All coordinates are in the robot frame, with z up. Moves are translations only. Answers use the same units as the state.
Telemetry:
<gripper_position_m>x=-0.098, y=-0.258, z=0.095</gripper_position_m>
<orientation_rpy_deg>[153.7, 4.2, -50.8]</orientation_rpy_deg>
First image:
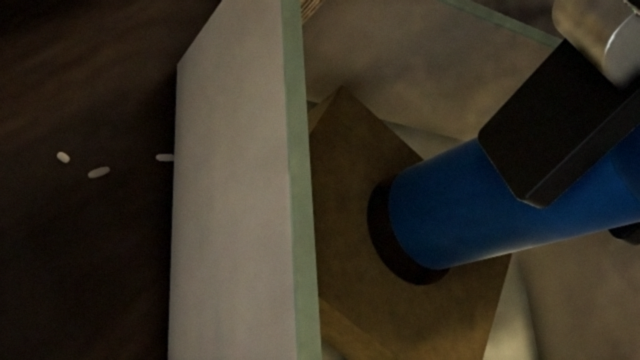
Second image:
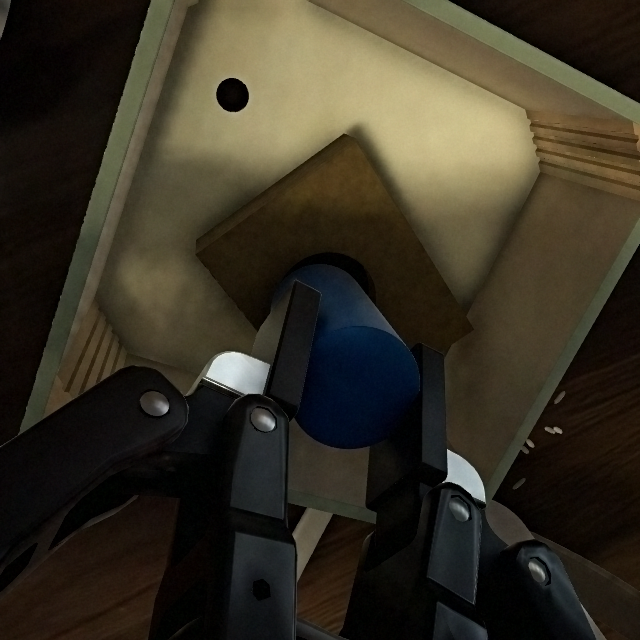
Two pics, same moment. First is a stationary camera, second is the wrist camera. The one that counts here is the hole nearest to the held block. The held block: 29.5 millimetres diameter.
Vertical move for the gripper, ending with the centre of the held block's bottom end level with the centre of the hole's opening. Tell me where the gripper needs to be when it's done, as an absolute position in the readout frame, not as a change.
x=-0.098, y=-0.258, z=0.091
